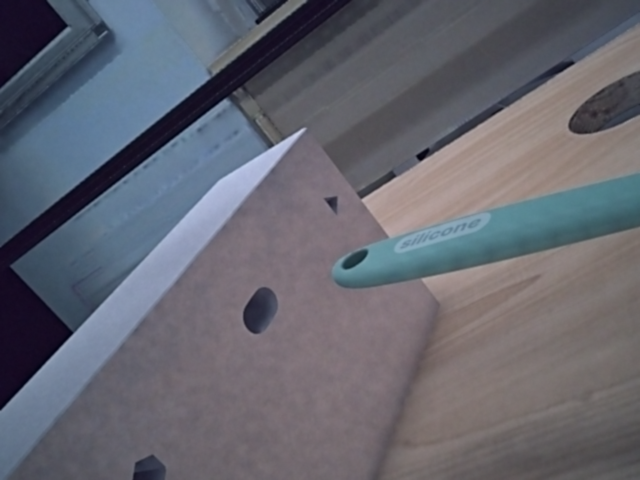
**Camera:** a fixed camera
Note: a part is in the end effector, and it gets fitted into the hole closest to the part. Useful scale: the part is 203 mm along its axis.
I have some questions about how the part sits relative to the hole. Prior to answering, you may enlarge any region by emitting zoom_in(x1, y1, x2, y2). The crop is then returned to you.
zoom_in(180, 120, 540, 480)
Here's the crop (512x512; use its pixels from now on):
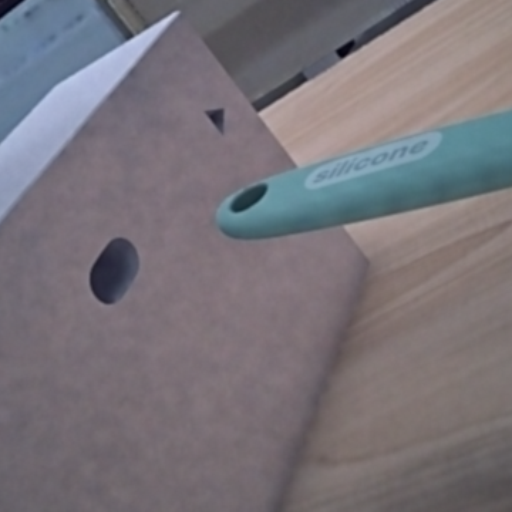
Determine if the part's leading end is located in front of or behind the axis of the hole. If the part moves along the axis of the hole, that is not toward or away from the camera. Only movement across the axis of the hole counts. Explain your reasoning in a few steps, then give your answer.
Leading end at [221, 218], hole at [115, 270]
Gap along the axis ≈ 28.5 mm
Pushed straight in, it lands at [118, 259]
Its miss has a component of 6.7 px away from the viewer
Scale that way ≈ 3.71 px/mm
Offset = 6.7 / 3.71 = 1.8 mm
So: Behind
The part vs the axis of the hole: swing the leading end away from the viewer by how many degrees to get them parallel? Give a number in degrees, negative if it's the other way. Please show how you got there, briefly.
Leading end at [221, 218]
50 mm back along its center line: [488, 152]
If it were straight, that would be at [472, 121]
The difference has a component of 4.9 px away from the viewer
At about 2.82 px/mm, that's 4.9 / 2.82 = 1.7 mm
Its rear end leans asin(1.7 / 50) = 2° that way, so its leading end points toward the viewer
So: 2
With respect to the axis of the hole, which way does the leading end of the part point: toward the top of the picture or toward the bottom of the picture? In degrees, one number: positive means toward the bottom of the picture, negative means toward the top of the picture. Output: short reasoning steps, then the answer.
Leading end at [221, 218]
50 mm back along its center line: [488, 152]
If it were straight, that would be at [472, 121]
The difference has a component of 34.8 px toward the bottom of the picture
At about 6.97 px/mm, that's 34.8 / 6.97 = 5.0 mm
Its rear end leans asin(5.0 / 50) = 6° that way, so its leading end points toward the top of the picture
So: -6
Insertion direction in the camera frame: [-0.70, 0.31, 0.64]
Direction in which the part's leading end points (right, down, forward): [-0.76, 0.22, 0.61]
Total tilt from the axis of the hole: 6°
